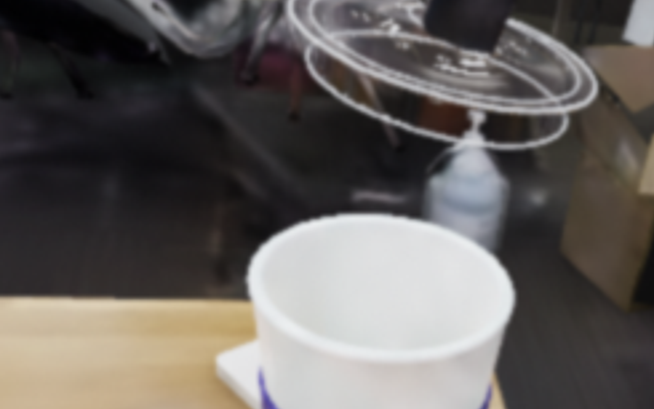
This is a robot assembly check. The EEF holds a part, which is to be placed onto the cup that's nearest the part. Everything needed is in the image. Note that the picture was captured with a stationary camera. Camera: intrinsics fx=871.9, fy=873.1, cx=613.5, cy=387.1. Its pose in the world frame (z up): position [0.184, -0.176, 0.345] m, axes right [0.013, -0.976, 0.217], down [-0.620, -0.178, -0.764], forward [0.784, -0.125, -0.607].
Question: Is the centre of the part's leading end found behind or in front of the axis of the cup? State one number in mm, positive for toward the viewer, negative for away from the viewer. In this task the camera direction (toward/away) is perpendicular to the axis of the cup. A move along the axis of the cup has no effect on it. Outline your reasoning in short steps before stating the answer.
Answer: Lower end at (441, 87), cup at (386, 277)
Gap along the axis ≈ 65.7 mm
Pushed straight on, it lands at (424, 263)
Its miss has a component of 18.6 px away from the viewer
Scale that way ≈ 1.52 px/mm
Offset = 18.6 / 1.52 = 12.2 mm
Answer: -12.2

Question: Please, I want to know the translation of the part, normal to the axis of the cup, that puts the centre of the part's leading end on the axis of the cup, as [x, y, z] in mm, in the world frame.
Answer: [-14.0, 10.6, 0.0]

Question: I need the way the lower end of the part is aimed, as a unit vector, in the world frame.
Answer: [-0.03, 0.09, -1.00]

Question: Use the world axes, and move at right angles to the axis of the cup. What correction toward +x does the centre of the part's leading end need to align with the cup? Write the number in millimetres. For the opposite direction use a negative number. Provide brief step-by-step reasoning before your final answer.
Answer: Move to the right ≈ -12.6 mm, along [0.15, -0.99, 0.00]
Move away from the viewer ≈ -12.3 mm, along [0.99, 0.15, 0.00]
x: -12.6 × 0.15 + -12.3 × 0.99 = -14.1 mm
Answer: -14.1

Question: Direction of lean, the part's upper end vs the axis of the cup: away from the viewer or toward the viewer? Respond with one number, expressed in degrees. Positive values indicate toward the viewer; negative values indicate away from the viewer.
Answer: -1

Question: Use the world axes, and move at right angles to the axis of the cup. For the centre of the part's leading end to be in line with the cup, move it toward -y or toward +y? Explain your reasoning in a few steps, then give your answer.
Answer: Move to the right ≈ -12.6 mm, along [0.15, -0.99, 0.00]
Move away from the viewer ≈ -12.3 mm, along [0.99, 0.15, 0.00]
y: -12.6 × -0.99 + -12.3 × 0.15 = 10.6 mm
Answer: +y

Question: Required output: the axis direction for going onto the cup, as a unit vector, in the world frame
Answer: [0.00, 0.00, -1.00]

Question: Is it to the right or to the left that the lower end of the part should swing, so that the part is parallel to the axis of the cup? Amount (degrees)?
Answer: right, 5 deg

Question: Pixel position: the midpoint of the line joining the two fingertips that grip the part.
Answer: (453, 29)

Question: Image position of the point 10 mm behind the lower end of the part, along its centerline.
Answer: (447, 56)

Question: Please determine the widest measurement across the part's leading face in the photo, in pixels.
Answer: 269 px

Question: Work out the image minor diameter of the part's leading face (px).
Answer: 92 px

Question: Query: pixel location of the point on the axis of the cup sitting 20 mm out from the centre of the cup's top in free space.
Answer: (390, 227)
